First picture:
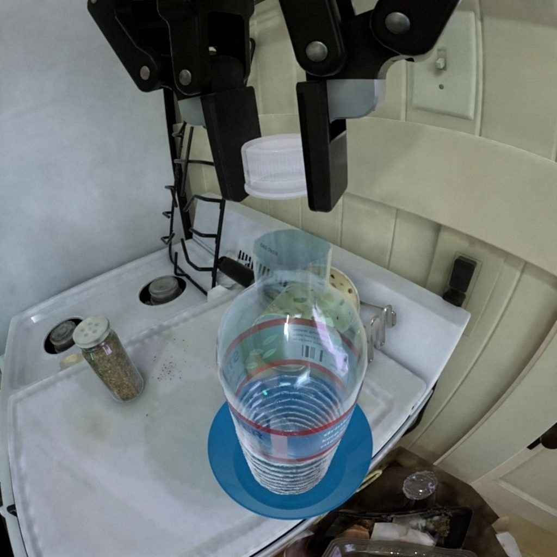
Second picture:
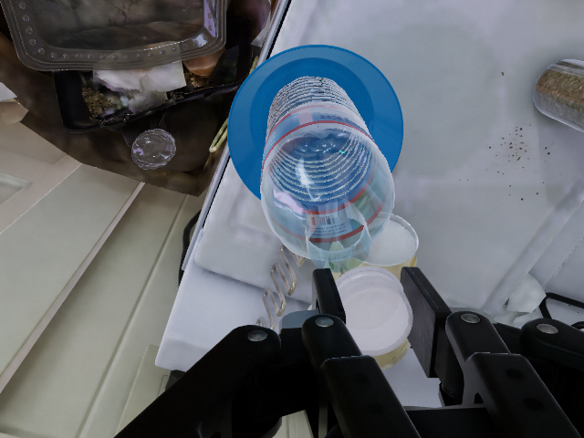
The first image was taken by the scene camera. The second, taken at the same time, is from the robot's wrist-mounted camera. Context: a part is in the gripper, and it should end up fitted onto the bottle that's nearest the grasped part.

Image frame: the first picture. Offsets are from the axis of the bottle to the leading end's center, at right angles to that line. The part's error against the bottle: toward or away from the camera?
Away

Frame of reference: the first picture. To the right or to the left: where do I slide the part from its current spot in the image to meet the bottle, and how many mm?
To the right, 1.1 mm

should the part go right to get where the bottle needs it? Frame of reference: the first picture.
yes

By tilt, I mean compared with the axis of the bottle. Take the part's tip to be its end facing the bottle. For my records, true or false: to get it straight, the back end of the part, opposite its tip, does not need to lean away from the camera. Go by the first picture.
False

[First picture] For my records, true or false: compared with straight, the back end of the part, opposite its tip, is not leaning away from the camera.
True

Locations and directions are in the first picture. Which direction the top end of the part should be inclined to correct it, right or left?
It should be inclined to the right.

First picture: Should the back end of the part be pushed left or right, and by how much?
Right, 3°

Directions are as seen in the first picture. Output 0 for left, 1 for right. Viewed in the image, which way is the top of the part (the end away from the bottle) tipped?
0
